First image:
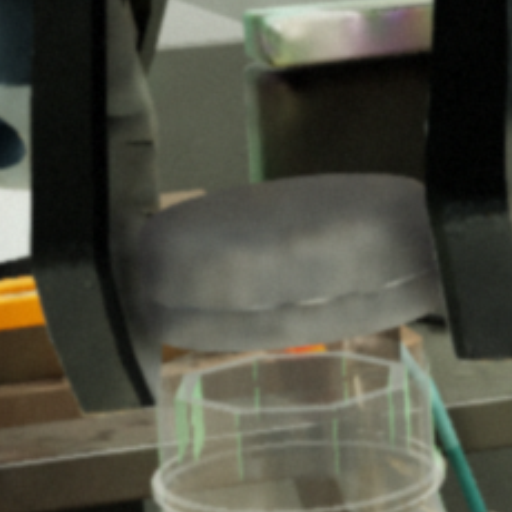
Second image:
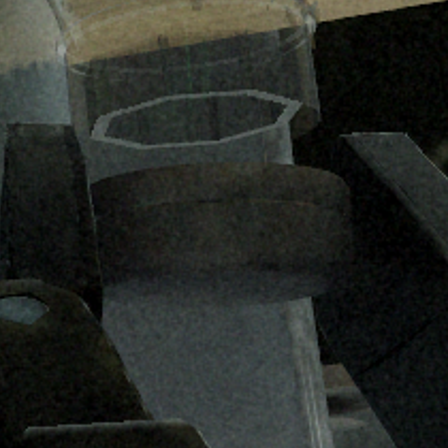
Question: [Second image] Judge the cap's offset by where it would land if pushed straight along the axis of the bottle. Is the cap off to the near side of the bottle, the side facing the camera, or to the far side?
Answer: far
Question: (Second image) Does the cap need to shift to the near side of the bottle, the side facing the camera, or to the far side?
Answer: near
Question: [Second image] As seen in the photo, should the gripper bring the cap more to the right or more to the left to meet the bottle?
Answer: It should bring it more to the left.
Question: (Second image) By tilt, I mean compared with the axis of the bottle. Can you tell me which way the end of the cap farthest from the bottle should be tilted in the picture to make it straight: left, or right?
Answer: Right
